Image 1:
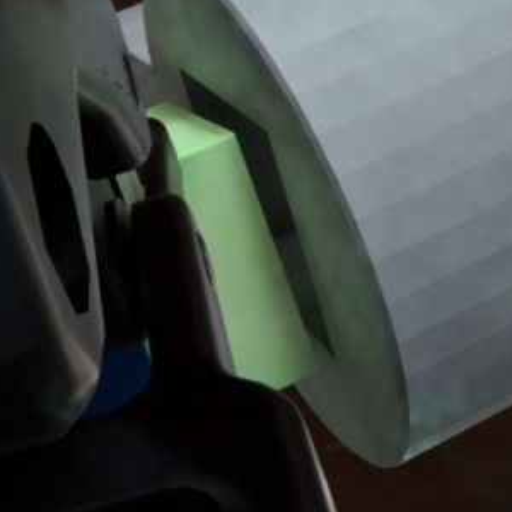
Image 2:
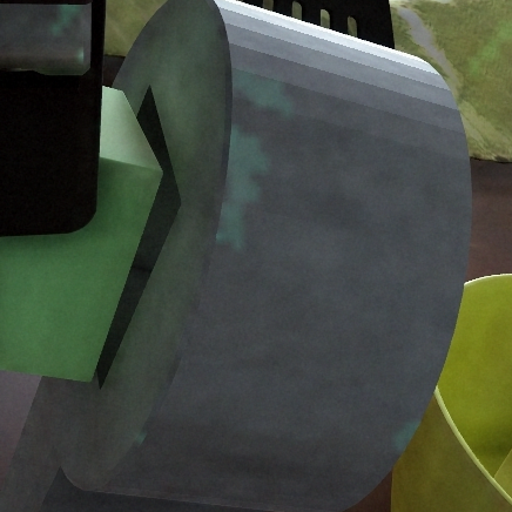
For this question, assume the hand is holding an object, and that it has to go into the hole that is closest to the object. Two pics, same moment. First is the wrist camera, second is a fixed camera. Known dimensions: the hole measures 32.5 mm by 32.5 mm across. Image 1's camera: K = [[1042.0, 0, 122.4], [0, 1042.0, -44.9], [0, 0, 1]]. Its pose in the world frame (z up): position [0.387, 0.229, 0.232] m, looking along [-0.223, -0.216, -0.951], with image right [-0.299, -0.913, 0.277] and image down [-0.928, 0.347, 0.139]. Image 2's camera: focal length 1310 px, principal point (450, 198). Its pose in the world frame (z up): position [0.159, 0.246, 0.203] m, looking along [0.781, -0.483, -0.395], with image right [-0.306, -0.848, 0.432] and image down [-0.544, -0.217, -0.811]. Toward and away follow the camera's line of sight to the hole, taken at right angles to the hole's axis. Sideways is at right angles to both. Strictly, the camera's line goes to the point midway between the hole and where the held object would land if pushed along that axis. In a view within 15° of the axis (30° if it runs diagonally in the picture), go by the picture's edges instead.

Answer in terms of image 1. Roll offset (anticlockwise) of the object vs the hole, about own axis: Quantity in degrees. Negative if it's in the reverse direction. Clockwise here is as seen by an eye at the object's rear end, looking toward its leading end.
10
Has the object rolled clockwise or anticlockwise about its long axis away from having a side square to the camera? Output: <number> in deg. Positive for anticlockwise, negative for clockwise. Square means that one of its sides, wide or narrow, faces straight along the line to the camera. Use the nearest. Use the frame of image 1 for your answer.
-20
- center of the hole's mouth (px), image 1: (250, 201)
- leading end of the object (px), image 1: (236, 222)
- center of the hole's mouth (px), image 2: (125, 232)
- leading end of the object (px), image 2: (107, 229)
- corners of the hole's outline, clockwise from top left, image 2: (149, 83), (181, 202), (99, 391), (80, 256)
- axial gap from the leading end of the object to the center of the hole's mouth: 3 mm
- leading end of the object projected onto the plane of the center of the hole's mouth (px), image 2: (128, 234)
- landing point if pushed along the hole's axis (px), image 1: (256, 213)
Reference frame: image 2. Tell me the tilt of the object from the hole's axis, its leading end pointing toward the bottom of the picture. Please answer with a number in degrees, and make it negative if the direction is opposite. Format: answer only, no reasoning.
0
